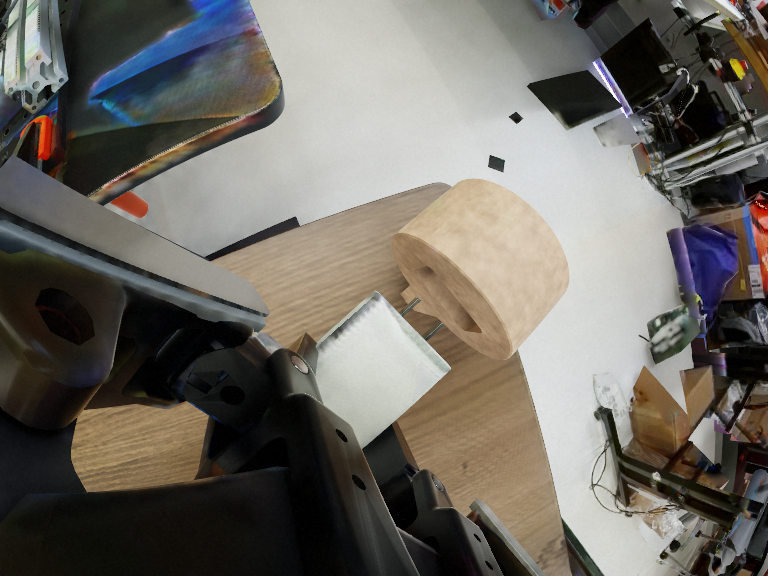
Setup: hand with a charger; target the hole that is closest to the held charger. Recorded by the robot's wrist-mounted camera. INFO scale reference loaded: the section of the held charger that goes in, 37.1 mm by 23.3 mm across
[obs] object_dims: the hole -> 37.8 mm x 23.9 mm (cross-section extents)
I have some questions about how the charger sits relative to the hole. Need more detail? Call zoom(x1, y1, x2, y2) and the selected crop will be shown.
zoom(230, 100, 590, 460)
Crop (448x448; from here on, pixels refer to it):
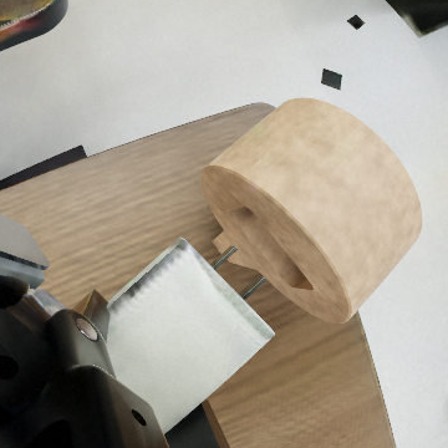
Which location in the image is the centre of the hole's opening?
(270, 249)
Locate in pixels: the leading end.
(249, 262)
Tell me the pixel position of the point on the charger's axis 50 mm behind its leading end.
(122, 377)
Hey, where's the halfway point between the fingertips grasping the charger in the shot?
(125, 367)
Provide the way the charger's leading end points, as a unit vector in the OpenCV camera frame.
[0.74, -0.67, 0.07]
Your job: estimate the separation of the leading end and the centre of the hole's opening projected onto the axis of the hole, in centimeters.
1.45 cm
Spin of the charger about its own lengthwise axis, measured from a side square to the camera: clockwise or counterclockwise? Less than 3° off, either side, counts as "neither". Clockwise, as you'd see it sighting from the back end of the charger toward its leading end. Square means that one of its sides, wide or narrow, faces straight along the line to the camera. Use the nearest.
Clockwise
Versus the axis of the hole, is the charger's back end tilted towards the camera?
No
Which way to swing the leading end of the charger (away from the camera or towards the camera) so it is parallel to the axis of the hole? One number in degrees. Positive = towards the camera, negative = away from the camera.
-6
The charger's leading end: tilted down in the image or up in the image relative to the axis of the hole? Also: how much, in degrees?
0°
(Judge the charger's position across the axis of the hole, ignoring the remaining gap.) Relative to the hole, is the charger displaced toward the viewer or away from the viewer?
Toward the viewer
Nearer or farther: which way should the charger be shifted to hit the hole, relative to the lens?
Farther
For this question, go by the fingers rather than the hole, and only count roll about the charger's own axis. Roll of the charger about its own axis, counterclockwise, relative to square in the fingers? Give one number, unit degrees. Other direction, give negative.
7
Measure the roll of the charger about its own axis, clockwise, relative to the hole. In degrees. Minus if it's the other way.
-1
